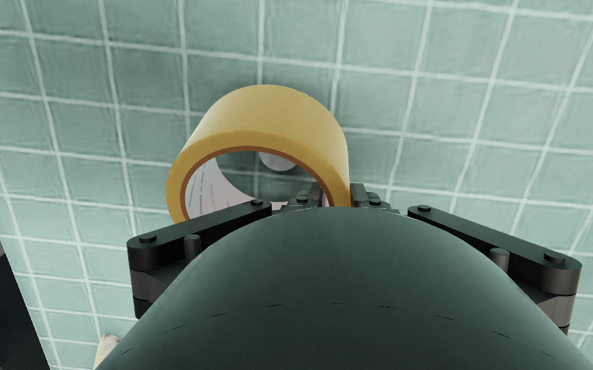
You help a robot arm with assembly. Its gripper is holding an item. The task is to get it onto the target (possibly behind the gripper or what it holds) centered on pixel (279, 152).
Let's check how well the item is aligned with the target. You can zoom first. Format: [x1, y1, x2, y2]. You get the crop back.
[180, 60, 380, 260]
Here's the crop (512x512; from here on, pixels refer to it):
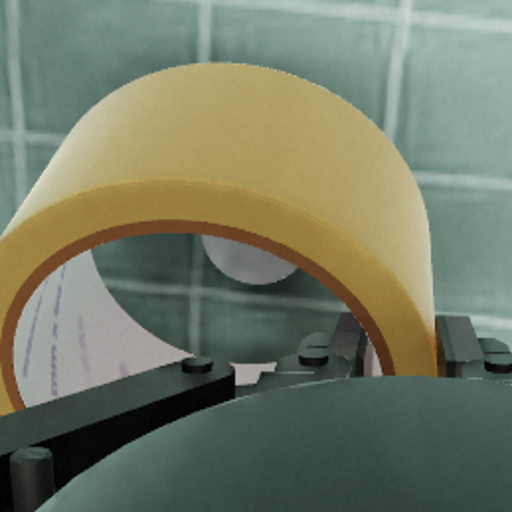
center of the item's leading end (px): (235,247)
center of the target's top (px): (254,237)
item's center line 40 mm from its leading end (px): (209,348)
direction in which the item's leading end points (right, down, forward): [0.09, -0.59, 0.80]
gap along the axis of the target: 11.5 mm
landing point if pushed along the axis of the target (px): (241,231)
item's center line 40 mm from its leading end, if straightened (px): (212,318)
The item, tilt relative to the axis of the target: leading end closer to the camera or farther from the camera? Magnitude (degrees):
closer, 11°
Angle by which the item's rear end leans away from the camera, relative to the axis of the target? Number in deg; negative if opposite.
11
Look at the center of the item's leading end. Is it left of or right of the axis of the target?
left
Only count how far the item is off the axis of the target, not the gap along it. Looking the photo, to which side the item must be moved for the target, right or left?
Right
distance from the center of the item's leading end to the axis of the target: 3.9 mm
